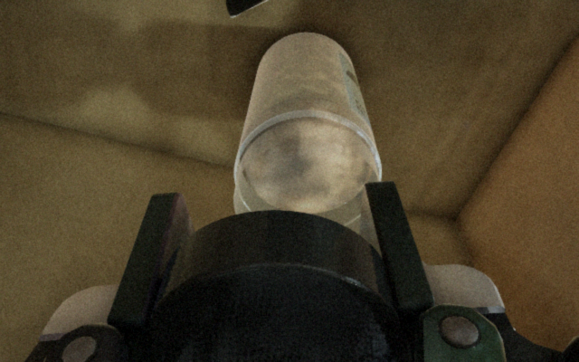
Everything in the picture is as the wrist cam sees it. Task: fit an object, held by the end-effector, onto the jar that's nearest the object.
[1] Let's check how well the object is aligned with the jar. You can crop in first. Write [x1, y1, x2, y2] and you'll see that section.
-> [100, 22, 440, 362]
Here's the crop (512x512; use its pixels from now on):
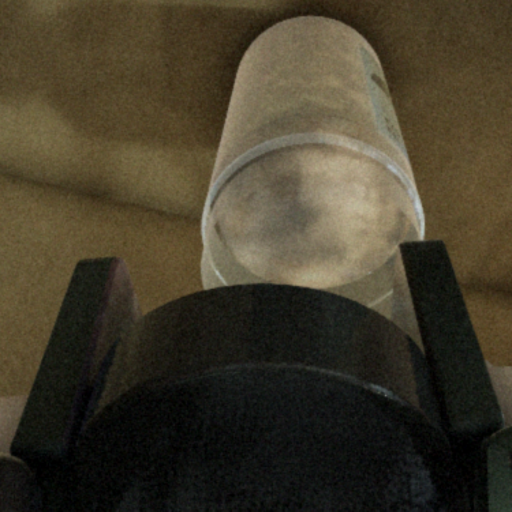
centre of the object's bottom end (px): (266, 410)
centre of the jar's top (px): (313, 277)
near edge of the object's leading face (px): (262, 281)
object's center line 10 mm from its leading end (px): (264, 477)
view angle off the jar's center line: 38 degrees
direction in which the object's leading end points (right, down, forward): [0.01, -0.59, 0.81]
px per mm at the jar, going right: 5.7
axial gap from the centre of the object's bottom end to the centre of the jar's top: 31.4 mm
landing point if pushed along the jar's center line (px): (273, 266)

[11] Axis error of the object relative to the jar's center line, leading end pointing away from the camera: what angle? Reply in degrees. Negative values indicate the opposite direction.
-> -1

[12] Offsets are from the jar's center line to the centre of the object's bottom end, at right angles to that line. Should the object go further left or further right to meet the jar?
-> right

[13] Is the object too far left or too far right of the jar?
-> left

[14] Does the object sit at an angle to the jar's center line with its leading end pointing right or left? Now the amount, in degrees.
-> 0 degrees

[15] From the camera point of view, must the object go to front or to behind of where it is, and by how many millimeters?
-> To behind, 2.3 mm

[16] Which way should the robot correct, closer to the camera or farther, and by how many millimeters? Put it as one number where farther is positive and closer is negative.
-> +2.3 mm
